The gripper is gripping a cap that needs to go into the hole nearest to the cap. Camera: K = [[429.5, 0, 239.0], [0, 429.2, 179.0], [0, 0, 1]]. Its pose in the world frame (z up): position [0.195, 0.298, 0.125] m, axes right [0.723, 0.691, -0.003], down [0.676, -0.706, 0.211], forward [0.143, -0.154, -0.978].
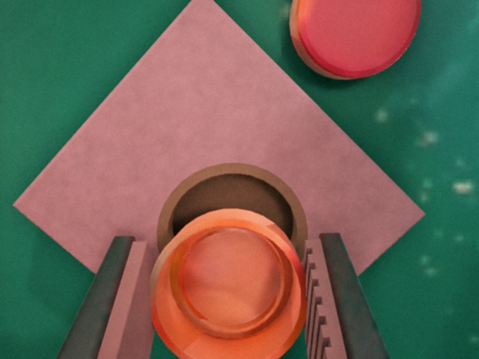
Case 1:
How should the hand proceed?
Tilt the cap's rear end 8.8° further from the camera, pivoting on its leading end. Move the cap 5.5 mm nearer to the camera. Then slide it straight in.

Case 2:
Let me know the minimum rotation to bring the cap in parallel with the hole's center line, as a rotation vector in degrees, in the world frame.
[7, 6, 0]

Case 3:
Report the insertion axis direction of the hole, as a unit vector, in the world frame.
[0.00, 0.00, -1.00]

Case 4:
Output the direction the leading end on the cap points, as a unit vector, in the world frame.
[0.10, -0.11, -0.99]

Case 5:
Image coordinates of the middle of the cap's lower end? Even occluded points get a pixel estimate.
(231, 275)

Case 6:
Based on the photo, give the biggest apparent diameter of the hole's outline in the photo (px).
131 px

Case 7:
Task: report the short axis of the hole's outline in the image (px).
123 px

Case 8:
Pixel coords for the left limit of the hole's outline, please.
(166, 233)

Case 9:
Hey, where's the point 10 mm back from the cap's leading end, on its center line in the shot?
(230, 289)

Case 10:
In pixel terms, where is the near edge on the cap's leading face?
(235, 207)

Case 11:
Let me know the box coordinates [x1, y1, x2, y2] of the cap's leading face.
[163, 208, 299, 342]

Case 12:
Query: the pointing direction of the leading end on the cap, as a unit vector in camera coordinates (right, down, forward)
[0.00, -0.06, 1.00]

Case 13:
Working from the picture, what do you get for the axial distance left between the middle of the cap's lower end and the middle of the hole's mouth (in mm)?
11.7 mm

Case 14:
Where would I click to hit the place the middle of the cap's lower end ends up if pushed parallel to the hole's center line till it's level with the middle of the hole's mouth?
(232, 256)

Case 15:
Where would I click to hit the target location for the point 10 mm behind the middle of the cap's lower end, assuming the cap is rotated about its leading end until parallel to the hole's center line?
(230, 296)

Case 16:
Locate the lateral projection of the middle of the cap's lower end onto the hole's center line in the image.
(231, 253)
